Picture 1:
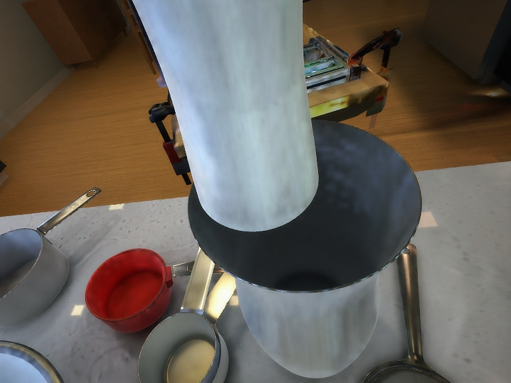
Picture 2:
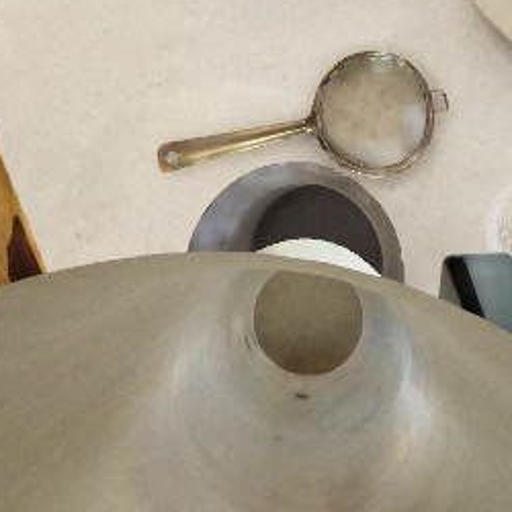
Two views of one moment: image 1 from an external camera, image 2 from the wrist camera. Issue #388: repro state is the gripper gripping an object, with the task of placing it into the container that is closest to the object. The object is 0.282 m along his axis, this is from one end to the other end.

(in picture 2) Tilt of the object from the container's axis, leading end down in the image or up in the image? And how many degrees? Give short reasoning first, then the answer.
Leading end at (310, 309)
50 mm back along its center line: (309, 318)
If it were straight, that would be at (297, 333)
The difference has a component of 14.7 px up in the image
At about 3.77 px/mm, that's 14.7 / 3.77 = 3.9 mm
Its back end leans asin(3.9 / 50) = 4° that way, so its leading end points down in the image
Answer: down, 4°
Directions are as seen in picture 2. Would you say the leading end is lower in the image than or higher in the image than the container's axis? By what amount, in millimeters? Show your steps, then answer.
Leading end at (310, 309), container at (293, 274)
Gap along the axis ≈ 3.8 mm
Pushed straight in, it lands at (310, 308)
Its miss has a component of 33.4 px down in the image
Scale that way ≈ 2.93 px/mm
Offset = 33.4 / 2.93 = 11.4 mm
Answer: lower, 11.4 mm
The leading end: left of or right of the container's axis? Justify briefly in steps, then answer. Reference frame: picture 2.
Leading end at (310, 309), container at (293, 274)
Gap along the axis ≈ 3.8 mm
Pushed straight in, it lands at (310, 308)
Its miss has a component of 17.2 px right
Scale that way ≈ 2.8 px/mm
Offset = 17.2 / 2.8 = 6.1 mm
Answer: right
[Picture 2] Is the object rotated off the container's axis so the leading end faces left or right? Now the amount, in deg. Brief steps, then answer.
Leading end at (310, 309)
50 mm back along its center line: (309, 318)
If it were straight, that would be at (297, 333)
The difference has a component of 12.1 px right
At about 3.56 px/mm, that's 12.1 / 3.56 = 3.4 mm
Its back end leans asin(3.4 / 50) = 4° that way, so its leading end points left
Answer: left, 4°
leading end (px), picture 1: (257, 181)
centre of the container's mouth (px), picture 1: (294, 183)
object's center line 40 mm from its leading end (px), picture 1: (235, 77)
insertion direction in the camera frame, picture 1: [0.17, 0.66, 0.73]
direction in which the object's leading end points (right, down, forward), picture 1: [0.13, 0.59, 0.79]
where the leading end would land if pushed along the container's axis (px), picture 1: (259, 188)
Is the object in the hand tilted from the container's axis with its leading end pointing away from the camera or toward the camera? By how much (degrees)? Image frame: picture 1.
away, 6°
